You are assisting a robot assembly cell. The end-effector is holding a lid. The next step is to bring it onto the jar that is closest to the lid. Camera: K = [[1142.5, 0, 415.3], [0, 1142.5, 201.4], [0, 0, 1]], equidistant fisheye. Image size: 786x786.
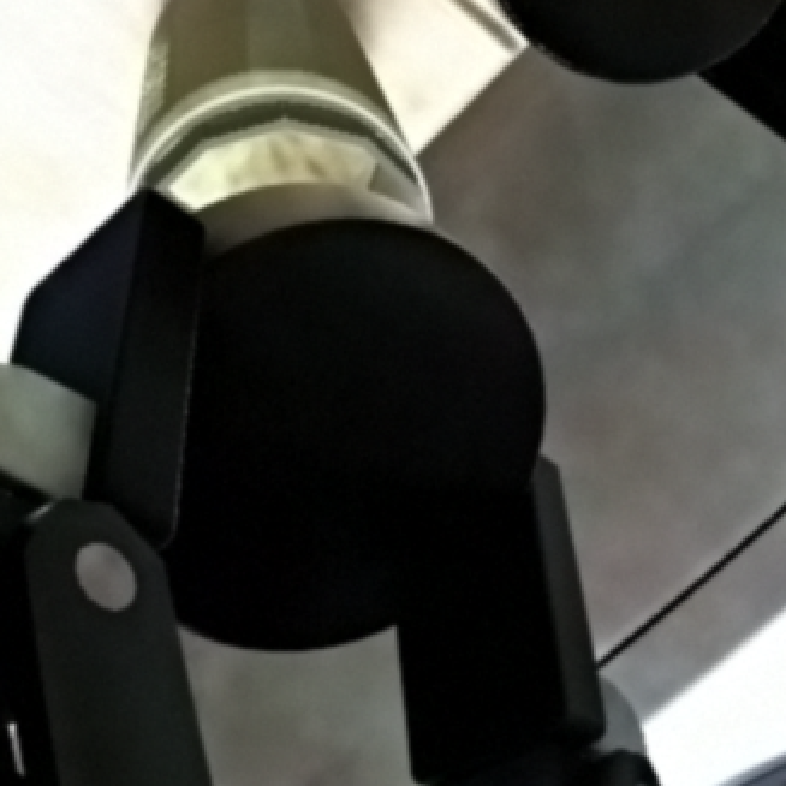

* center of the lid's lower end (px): (293, 402)
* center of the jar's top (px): (284, 269)
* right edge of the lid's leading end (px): (496, 341)
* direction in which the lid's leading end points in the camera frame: [-0.41, -0.26, 0.88]
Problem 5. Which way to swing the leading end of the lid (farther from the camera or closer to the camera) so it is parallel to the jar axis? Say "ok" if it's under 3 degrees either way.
closer
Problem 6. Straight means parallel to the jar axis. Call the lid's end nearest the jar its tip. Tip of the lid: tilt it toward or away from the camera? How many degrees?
Toward, 5°
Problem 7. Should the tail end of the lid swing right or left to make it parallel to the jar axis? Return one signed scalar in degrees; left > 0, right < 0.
14
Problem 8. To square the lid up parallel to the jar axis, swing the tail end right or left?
left
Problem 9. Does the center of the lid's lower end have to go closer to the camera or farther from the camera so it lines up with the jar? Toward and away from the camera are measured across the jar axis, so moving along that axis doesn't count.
farther
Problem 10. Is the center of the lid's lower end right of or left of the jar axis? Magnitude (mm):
left, 1.7 mm
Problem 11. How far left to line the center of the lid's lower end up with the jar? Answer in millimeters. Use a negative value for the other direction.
-1.7
